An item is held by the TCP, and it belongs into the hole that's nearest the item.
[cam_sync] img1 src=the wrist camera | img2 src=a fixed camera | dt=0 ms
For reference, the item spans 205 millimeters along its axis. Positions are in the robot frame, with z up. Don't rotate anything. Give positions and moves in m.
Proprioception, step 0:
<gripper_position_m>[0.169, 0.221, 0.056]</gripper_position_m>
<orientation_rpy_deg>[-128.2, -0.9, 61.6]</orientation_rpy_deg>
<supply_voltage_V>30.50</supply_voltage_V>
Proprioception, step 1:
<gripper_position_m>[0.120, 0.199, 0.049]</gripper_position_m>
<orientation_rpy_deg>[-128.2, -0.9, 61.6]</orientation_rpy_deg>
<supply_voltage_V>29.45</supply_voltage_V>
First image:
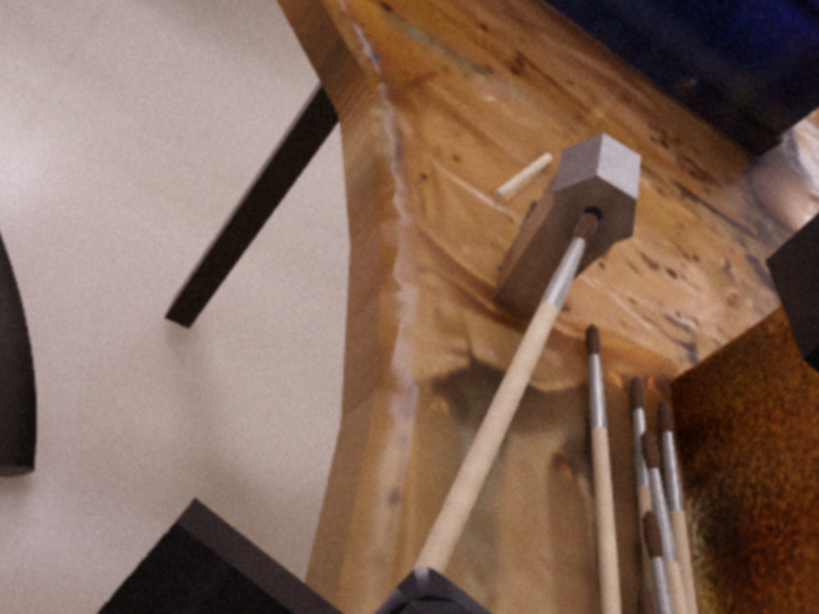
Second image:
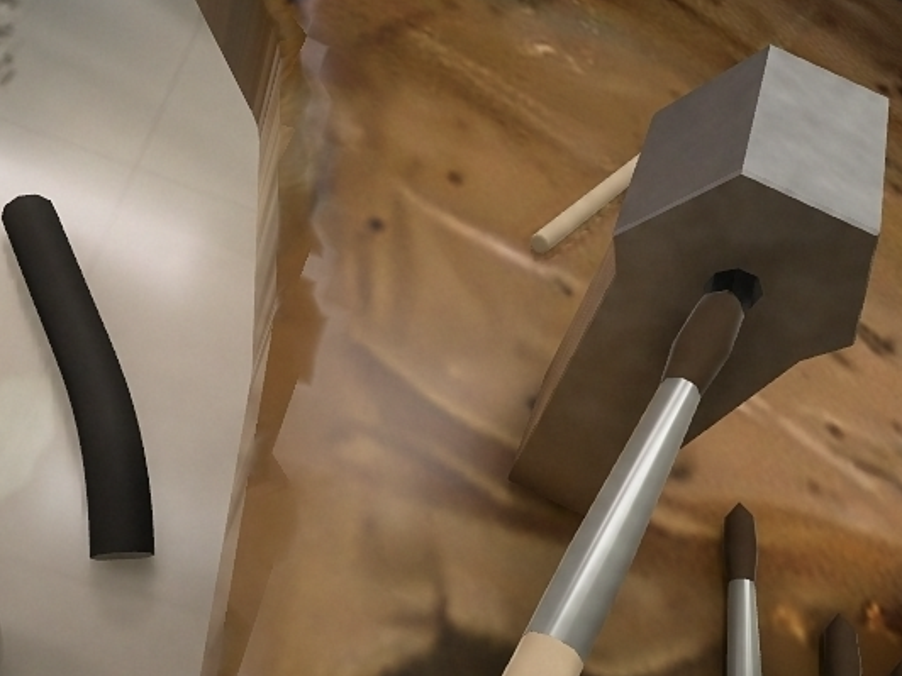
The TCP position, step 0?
[0.169, 0.221, 0.056]
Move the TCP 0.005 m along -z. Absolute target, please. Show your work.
Now at [0.120, 0.199, 0.049]
Move by [0.000, 0.000, -0.005]
x: 0.120 + 0.000 = 0.120
y: 0.199 + 0.000 = 0.199
z: 0.049 - 0.005 = 0.044
So: [0.120, 0.199, 0.044]
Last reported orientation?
[-128.2, -0.9, 61.6]
